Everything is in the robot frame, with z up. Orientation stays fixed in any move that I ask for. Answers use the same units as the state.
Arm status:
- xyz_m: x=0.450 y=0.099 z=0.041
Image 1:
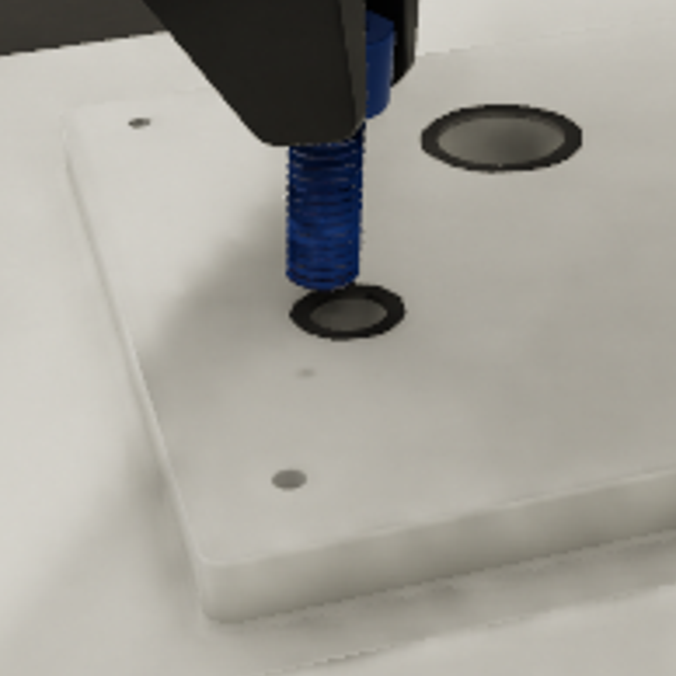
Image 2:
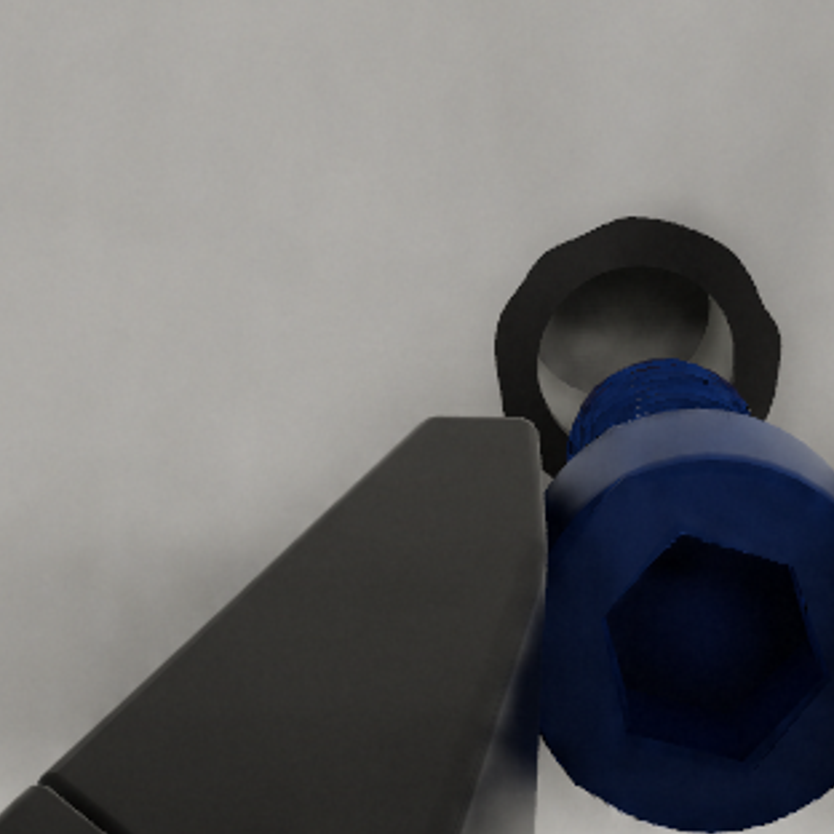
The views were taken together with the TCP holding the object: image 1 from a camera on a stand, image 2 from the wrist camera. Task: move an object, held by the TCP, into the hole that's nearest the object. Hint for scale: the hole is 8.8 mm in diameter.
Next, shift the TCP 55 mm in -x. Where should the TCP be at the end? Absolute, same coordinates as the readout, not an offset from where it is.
x=0.395 y=0.099 z=0.041
